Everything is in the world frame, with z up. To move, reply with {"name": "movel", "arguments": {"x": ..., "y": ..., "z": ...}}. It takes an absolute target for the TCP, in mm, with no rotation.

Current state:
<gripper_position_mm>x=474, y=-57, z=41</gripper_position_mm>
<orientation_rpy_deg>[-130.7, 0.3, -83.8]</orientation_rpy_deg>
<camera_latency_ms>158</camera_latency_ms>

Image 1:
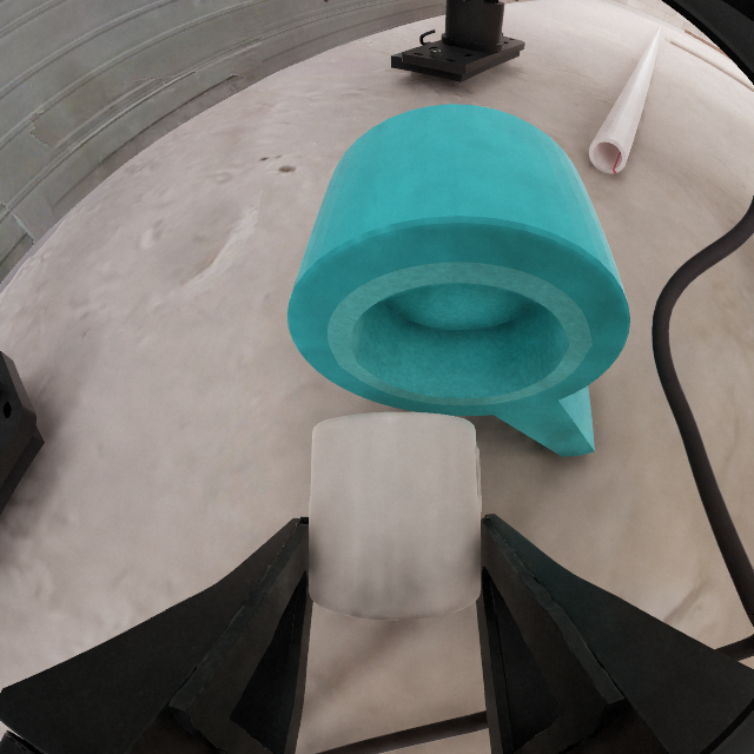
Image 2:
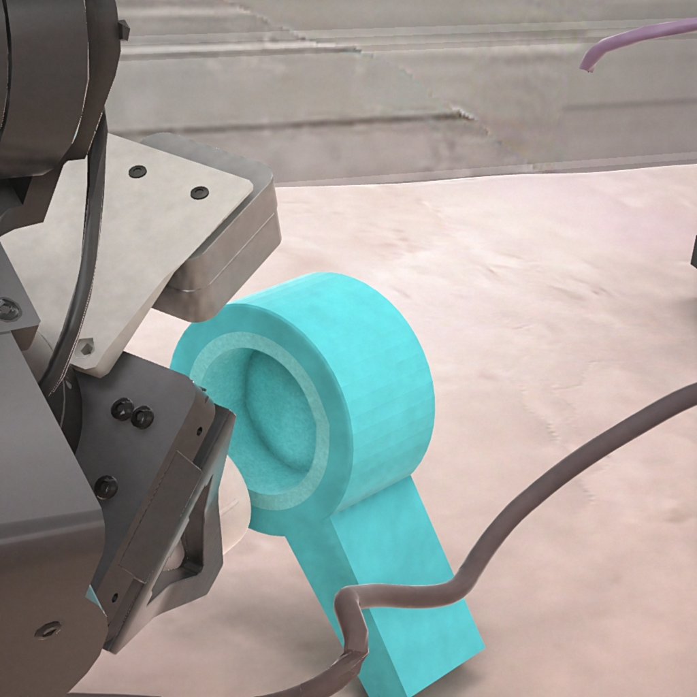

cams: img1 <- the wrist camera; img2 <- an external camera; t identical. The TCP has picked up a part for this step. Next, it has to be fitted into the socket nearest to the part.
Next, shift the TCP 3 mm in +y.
{"name": "movel", "arguments": {"x": 474, "y": -54, "z": 41}}
